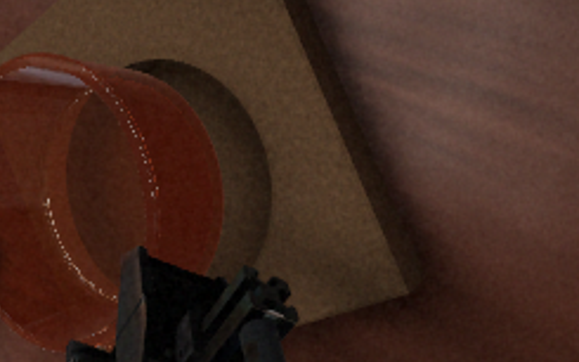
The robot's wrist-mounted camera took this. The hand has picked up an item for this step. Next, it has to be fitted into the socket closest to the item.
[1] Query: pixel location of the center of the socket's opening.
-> (157, 188)
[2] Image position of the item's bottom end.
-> (125, 194)
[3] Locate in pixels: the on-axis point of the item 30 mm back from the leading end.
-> (59, 204)
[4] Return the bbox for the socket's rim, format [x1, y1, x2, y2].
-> [66, 59, 271, 310]
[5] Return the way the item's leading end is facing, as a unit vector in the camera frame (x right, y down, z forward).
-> [0.60, -0.14, 0.78]
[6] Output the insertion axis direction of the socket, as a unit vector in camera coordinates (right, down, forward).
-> [0.57, -0.18, 0.80]
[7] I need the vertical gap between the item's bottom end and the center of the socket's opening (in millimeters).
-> 11.5 mm
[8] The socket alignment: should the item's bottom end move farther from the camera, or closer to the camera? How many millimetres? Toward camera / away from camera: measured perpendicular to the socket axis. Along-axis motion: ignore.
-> closer, 5.2 mm
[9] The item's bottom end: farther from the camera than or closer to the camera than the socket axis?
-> farther
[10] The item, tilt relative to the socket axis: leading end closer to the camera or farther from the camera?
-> closer
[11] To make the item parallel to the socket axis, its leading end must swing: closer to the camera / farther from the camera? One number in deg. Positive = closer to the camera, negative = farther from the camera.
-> -2.1
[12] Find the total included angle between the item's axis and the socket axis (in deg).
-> 3.0 degrees
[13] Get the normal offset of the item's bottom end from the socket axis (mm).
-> 5.2 mm
